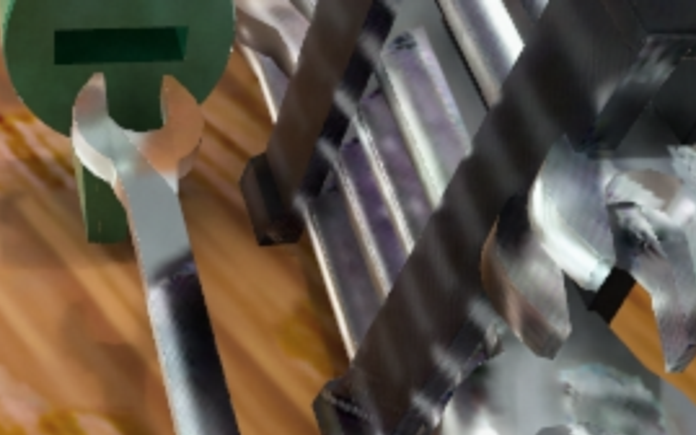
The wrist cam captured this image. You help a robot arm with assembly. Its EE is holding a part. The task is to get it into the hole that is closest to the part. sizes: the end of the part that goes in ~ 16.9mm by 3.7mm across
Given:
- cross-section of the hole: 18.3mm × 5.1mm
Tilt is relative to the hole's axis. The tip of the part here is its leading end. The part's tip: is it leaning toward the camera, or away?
toward
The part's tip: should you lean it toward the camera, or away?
away
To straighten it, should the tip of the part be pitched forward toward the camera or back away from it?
The tip should be pitched back away from the camera.
